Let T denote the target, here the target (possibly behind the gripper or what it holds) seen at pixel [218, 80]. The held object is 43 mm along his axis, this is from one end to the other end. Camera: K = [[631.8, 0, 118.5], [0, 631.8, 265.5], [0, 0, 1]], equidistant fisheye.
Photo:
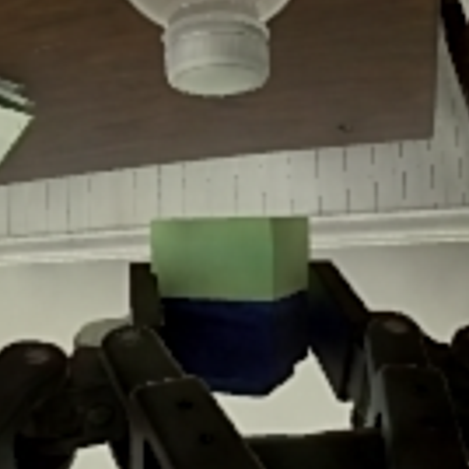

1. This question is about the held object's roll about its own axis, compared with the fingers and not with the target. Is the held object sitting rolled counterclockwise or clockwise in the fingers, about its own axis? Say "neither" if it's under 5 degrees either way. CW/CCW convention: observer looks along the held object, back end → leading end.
Counterclockwise

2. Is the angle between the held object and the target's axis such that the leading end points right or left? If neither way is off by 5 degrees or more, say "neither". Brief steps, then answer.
Leading end at (233, 217)
30 mm back along its center line: (235, 332)
If it were straight, that would be at (237, 334)
The difference has a component of 1.9 px left
At about 3.85 px/mm, that's 1.9 / 3.85 = 0.5 mm
Its back end leans asin(0.5 / 30) = 1° that way, so its leading end points right
Answer: neither

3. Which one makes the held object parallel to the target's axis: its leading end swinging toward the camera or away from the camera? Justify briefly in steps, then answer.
If it were straight, the held object would be seen about 83° from end-on
It's seen about 90° from end-on
Its back end leans 90 - 83 = 7° away from the camera, so its leading end points toward the camera
Answer: Away

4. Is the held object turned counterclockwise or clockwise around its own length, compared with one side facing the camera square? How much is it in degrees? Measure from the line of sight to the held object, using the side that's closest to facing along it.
Counterclockwise, 23 degrees

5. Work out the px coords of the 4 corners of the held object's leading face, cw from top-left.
(149, 219), (271, 216), (309, 216), (204, 218)

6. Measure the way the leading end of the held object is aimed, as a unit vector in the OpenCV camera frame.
[-0.03, -1.00, -0.07]

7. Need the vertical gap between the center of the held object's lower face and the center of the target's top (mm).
37.4 mm

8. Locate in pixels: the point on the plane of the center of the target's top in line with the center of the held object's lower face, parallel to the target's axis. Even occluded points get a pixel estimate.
(226, 80)
